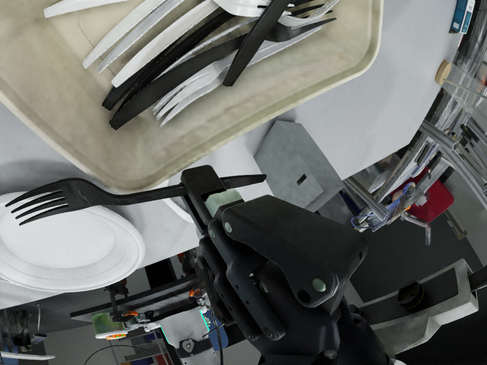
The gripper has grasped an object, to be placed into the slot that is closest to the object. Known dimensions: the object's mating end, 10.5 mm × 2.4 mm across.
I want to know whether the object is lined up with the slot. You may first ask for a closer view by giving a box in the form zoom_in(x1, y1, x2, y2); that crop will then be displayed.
zoom_in(210, 100, 330, 220)
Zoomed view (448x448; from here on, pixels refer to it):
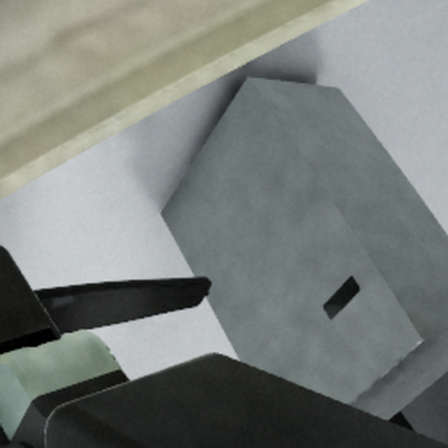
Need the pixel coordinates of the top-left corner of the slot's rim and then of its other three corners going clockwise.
[351, 274], [361, 289], [330, 321], [322, 306]
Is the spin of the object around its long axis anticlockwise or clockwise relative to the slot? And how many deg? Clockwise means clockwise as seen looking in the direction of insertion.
5.6° anticlockwise
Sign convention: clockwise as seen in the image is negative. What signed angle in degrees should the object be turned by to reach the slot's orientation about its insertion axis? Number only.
-5.6
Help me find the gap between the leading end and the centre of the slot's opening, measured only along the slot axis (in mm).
35.0
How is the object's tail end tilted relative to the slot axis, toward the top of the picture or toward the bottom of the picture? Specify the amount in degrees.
2.2° down
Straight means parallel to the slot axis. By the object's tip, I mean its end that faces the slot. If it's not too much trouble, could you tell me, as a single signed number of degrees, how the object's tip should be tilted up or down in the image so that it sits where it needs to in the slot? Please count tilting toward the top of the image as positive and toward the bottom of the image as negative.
-2.2°
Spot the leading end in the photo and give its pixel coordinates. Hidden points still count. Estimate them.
[206, 290]
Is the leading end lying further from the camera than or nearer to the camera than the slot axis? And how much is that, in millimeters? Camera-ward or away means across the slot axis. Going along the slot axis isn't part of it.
5.8 mm further
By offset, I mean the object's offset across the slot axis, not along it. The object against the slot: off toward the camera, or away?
away
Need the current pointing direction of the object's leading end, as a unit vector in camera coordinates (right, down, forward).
[0.83, -0.14, 0.54]
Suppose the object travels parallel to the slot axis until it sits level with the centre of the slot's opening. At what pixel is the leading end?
[320, 278]
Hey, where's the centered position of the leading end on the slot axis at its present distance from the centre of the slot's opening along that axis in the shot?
[227, 313]
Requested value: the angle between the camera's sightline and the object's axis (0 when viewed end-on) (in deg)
51.2
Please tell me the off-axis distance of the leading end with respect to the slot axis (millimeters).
7.8
